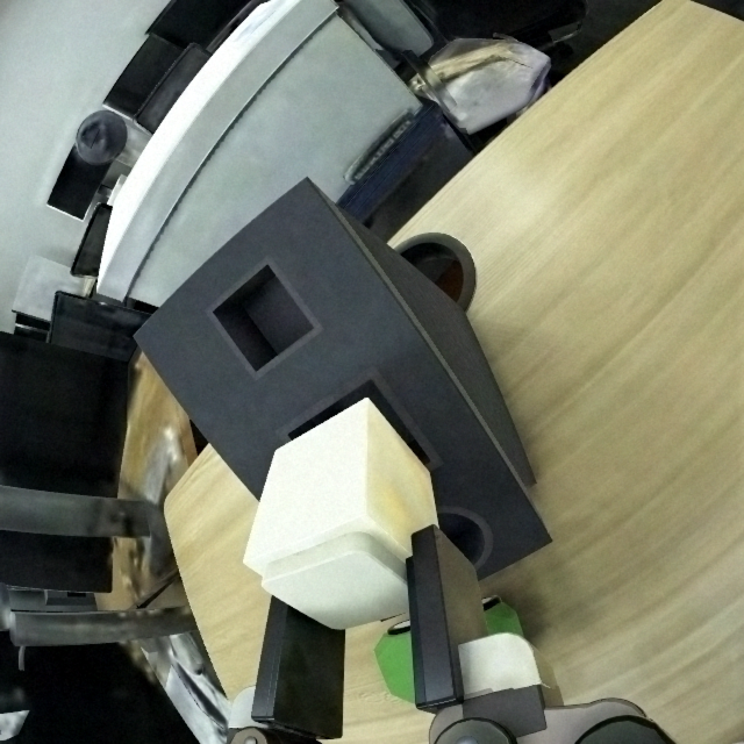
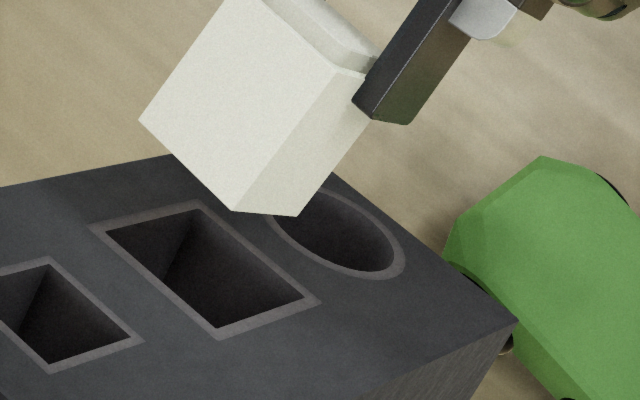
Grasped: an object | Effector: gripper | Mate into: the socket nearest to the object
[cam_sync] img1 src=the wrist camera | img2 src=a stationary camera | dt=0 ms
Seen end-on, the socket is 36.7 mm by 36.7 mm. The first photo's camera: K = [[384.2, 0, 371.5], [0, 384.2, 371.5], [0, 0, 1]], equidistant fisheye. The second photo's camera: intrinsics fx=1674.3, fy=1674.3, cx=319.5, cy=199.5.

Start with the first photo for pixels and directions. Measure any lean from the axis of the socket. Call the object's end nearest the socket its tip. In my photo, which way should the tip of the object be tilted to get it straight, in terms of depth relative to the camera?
Away from the camera
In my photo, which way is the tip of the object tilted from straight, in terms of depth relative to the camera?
Toward the camera
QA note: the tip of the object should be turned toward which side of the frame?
Right
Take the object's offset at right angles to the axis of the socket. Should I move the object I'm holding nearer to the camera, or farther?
I should move it farther.
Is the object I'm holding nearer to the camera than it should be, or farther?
It's nearer than it should be.
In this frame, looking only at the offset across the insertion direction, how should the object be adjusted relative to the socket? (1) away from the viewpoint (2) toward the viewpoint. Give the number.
1
